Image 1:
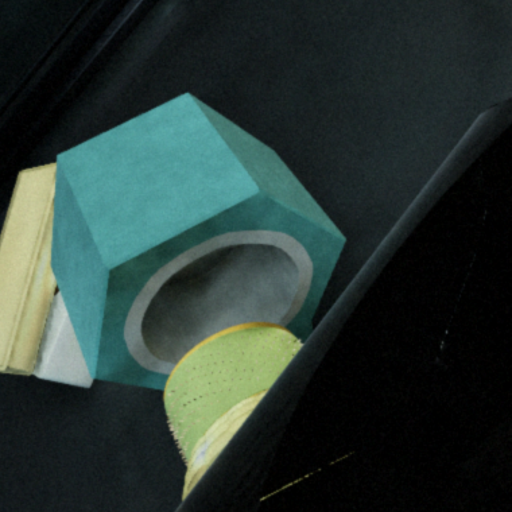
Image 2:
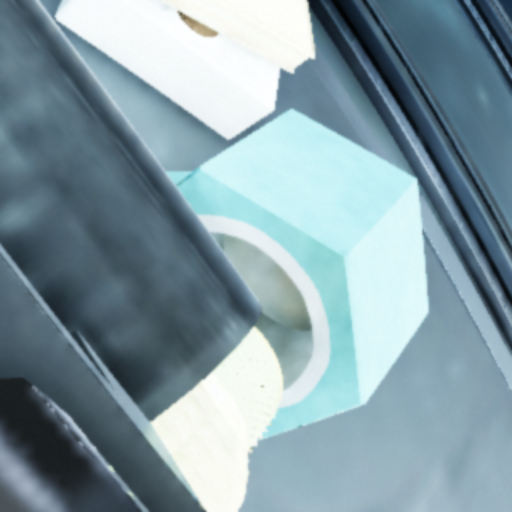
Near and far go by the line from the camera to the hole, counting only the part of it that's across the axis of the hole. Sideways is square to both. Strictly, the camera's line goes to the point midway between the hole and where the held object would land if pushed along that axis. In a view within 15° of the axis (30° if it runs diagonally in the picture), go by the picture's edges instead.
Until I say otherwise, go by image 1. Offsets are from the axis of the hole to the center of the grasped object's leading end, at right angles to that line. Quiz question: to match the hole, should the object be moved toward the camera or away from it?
Away from it
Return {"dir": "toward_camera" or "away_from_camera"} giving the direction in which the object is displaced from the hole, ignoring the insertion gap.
{"dir": "toward_camera"}
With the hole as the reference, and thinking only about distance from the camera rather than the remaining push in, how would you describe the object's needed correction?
Further from the camera
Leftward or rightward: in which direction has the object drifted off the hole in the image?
Leftward
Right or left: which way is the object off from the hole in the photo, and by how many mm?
Left, 5 mm
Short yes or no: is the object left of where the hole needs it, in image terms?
Yes
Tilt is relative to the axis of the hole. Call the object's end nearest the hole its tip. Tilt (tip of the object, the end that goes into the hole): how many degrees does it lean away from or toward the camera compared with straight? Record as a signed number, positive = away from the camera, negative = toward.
5°
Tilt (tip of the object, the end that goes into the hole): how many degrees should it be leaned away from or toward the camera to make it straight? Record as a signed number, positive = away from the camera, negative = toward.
-5°
